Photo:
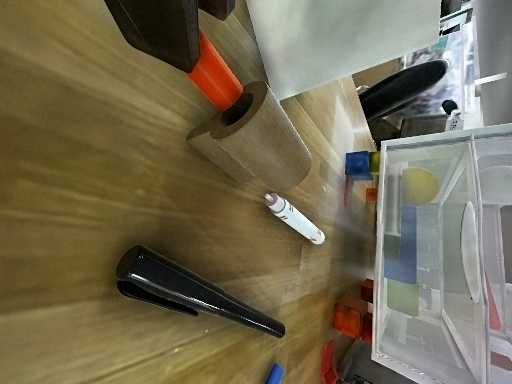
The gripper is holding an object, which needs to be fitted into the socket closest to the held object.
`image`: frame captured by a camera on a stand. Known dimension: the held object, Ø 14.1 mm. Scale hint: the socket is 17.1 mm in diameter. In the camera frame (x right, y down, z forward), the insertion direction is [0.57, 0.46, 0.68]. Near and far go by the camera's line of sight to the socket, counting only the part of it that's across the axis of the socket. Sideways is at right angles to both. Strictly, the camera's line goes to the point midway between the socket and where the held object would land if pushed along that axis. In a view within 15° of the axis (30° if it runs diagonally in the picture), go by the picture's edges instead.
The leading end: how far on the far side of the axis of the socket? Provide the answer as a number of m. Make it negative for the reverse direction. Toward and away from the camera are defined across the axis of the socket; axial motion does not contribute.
0.0114
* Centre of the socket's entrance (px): (236, 109)
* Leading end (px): (230, 99)
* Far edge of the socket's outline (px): (230, 102)
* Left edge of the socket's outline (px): (220, 124)
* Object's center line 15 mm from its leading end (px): (204, 67)
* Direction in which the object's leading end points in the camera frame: [0.57, 0.46, 0.68]
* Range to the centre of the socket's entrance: 8.1 cm

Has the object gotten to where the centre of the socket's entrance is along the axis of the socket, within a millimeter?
Yes
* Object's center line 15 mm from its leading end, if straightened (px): (204, 67)
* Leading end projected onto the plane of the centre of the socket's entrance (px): (230, 99)
